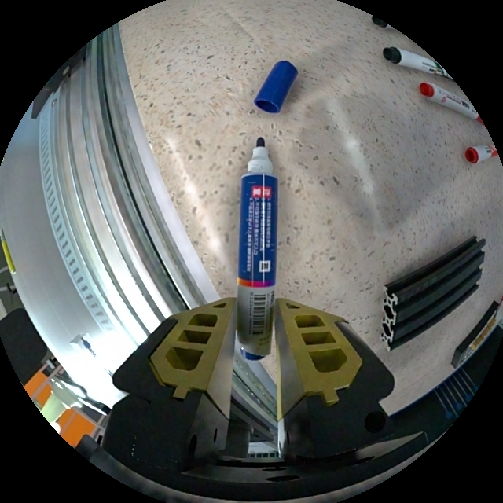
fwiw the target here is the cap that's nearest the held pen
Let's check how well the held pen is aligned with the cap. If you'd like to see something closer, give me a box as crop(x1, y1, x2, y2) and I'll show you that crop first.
crop(200, 40, 320, 160)
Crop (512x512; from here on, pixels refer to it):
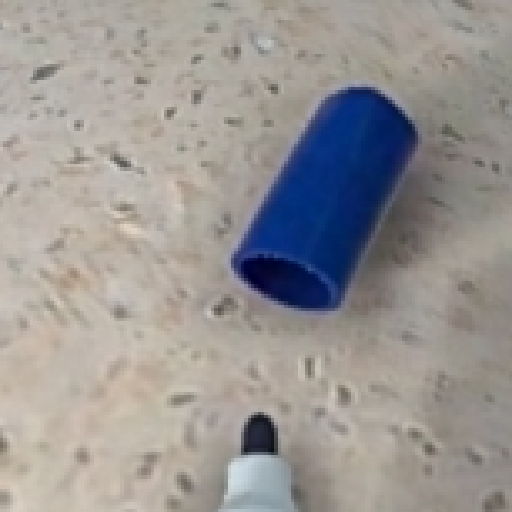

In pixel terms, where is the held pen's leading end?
(260, 413)

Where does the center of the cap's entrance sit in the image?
(285, 282)

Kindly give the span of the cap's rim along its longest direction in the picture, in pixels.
97 px

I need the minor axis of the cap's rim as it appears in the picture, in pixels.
41 px

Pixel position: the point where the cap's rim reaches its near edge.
(294, 262)

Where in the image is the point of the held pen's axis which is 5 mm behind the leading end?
(259, 447)

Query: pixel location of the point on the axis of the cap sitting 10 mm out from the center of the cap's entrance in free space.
(256, 341)

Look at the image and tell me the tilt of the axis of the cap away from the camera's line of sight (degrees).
63 deg

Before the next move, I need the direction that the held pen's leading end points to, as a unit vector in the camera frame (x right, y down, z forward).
[0.03, -0.99, -0.10]

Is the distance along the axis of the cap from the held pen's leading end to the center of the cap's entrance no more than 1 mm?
no

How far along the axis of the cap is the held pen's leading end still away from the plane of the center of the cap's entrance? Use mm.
19.6 mm

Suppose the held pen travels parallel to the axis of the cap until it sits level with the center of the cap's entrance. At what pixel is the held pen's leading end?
(317, 292)

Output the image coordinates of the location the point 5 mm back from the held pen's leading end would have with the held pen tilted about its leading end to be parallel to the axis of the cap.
(245, 447)

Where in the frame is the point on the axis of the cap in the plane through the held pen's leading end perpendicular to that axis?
(227, 402)

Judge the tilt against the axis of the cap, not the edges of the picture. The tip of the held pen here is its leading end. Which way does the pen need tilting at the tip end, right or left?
Right

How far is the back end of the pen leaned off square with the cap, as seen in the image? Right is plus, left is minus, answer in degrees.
19°

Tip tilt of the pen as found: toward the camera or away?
As found, the tip is tilted 15° away from the camera.

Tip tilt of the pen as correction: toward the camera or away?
As correction, the tip should be tilted 15° toward the camera.

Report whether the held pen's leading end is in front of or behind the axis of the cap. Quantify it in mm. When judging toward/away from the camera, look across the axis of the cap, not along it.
in front, 0.9 mm

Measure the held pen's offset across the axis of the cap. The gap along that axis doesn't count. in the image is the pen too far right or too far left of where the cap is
too far right

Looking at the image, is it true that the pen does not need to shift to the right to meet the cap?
Yes
